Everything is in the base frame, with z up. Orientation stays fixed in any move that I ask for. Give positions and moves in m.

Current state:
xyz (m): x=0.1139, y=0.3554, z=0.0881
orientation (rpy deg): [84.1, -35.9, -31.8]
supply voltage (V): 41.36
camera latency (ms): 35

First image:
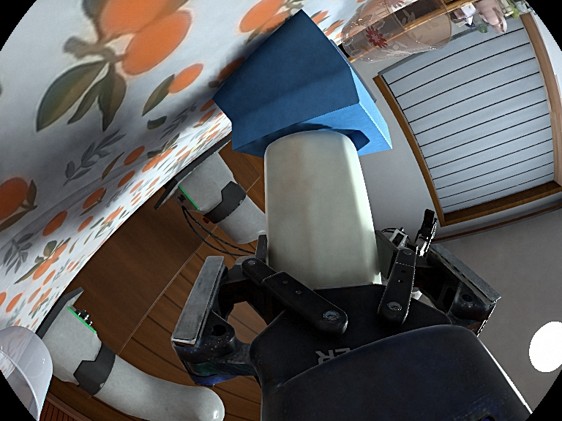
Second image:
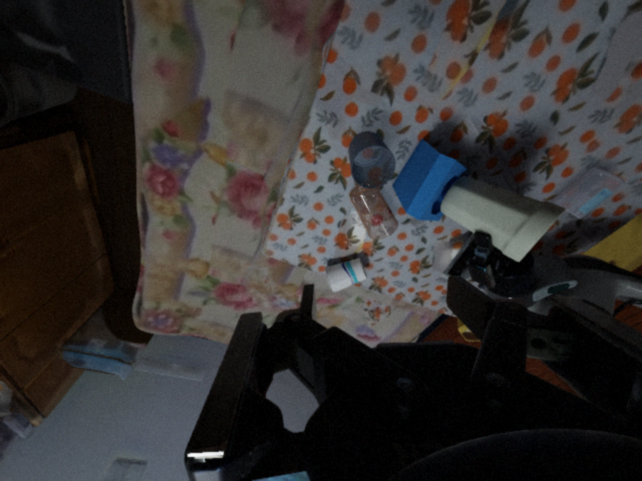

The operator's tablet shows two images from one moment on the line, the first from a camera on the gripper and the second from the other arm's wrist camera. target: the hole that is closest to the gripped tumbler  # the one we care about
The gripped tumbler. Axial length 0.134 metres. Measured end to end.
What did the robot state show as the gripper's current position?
x=0.1139, y=0.3554, z=0.0881
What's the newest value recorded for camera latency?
35 ms
